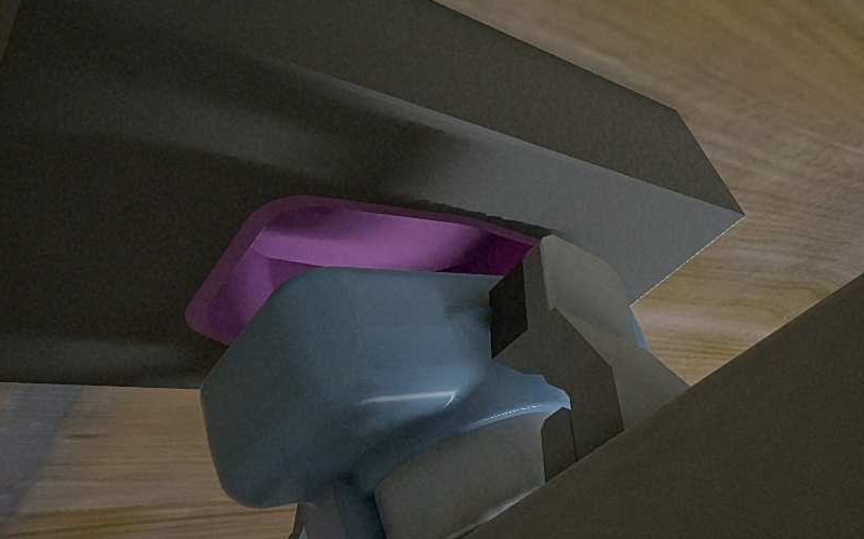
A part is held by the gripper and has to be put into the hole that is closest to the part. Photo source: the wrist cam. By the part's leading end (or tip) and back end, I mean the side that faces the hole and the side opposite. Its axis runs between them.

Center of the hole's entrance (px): (407, 302)
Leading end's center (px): (421, 336)
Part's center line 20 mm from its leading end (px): (456, 429)
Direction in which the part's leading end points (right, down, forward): [-0.36, -0.77, 0.53]
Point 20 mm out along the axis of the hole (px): (428, 380)
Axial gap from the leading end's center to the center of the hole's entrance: 16 mm
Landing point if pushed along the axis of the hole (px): (403, 272)
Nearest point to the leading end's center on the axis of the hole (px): (424, 364)
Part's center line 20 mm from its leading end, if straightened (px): (446, 430)
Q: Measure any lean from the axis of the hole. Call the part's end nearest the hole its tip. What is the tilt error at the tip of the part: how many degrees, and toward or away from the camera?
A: 4° toward the camera
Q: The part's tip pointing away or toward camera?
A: toward
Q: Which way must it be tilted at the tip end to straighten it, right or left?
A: right
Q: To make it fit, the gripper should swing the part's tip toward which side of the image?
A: Right
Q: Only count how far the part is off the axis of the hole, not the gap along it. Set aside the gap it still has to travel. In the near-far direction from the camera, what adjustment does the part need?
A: Move it farther from the camera.
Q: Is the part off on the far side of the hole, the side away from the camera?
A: No
